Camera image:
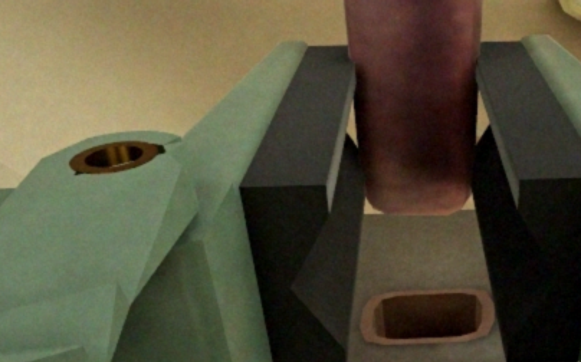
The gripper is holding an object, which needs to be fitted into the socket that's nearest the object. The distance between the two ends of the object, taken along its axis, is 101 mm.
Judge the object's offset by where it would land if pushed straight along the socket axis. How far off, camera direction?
3 mm too far from the camera.
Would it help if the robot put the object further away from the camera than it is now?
No
